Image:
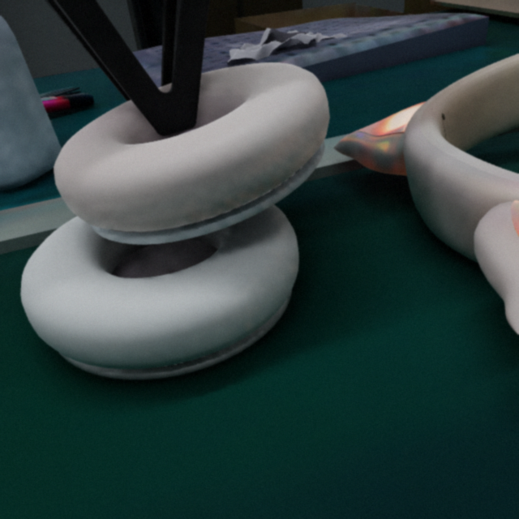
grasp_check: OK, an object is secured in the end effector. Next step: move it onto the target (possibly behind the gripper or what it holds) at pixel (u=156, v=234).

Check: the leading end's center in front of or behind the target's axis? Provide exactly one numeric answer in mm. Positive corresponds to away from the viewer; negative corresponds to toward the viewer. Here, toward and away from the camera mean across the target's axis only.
18
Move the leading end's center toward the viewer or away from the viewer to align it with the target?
toward
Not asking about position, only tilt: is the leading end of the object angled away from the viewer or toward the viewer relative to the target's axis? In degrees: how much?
away, 0.1 deg
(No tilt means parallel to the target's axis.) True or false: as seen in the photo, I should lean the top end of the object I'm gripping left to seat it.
False
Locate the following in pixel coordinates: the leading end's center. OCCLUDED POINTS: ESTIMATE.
[205, 174]
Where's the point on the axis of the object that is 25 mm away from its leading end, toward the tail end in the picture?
[181, 109]
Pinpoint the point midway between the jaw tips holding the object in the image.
[173, 130]
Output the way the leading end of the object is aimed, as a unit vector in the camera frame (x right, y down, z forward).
[0.27, 0.79, 0.55]
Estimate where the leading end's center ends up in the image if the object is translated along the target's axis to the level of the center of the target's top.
[210, 201]
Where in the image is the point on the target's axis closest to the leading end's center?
[148, 205]
